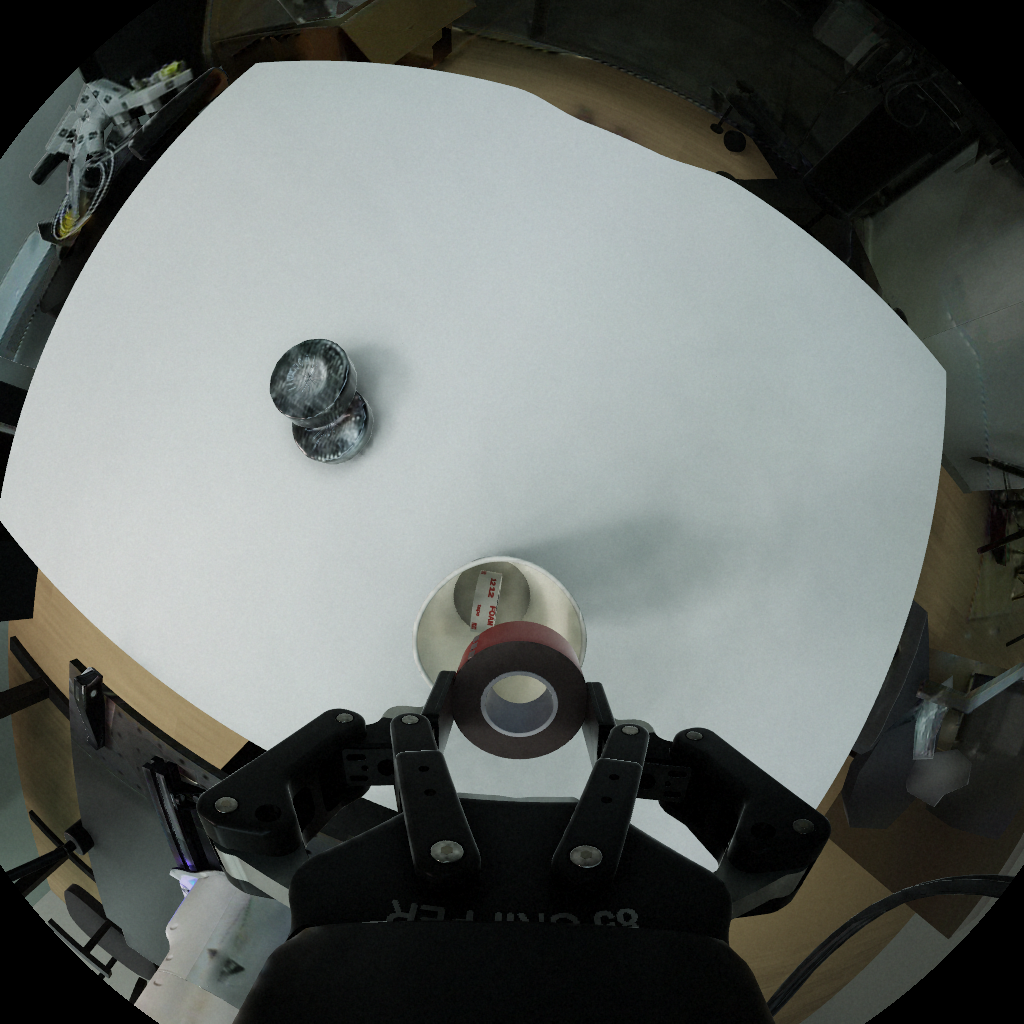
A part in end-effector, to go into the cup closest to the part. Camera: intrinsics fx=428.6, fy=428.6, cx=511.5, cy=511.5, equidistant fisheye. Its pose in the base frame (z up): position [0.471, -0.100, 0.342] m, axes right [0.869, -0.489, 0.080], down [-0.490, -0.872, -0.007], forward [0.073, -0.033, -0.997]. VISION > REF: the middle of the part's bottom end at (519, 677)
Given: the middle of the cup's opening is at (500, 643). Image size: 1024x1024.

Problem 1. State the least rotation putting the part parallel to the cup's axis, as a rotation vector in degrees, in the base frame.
[0, 7, 0]

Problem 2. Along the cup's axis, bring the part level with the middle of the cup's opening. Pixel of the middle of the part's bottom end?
(513, 654)

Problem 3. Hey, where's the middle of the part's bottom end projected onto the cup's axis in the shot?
(504, 665)

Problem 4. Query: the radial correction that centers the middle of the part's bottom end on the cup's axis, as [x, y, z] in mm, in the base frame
[-2.7, 8.1, 0.0]

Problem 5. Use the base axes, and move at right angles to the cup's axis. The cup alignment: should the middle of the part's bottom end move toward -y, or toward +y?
+y

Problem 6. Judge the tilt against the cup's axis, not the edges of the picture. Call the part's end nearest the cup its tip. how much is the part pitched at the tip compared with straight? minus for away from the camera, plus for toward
+2°

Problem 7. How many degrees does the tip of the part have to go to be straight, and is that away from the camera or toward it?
2°, away from the camera

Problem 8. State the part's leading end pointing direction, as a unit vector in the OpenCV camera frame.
[0.02, -0.05, 1.00]

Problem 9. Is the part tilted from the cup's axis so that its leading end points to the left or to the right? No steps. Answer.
Right

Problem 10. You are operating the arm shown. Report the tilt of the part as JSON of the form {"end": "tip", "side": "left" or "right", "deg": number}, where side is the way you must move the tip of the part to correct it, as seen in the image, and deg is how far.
{"end": "tip", "side": "left", "deg": 6}

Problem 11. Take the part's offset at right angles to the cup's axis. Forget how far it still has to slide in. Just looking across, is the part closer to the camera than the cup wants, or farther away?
farther away

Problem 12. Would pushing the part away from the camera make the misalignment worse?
Yes
